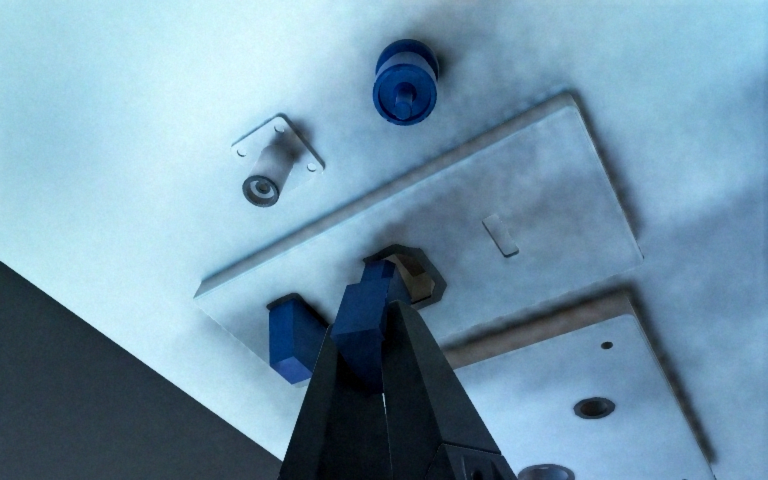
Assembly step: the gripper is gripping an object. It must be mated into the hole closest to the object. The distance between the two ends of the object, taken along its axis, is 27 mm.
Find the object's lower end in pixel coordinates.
(390, 284)

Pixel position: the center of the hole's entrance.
(409, 277)

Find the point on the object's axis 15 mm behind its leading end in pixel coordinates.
(381, 325)

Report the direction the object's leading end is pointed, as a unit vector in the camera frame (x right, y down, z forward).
[0.16, -0.60, 0.79]

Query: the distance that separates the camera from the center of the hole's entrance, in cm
13.3 cm

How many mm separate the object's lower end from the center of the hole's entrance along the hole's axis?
3.5 mm

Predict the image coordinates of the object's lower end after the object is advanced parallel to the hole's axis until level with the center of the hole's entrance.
(391, 275)

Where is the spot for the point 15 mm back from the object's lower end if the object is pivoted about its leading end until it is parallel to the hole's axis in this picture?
(386, 326)

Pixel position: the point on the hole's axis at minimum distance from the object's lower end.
(409, 286)

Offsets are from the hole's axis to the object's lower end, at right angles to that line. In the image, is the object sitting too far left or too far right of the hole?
Left
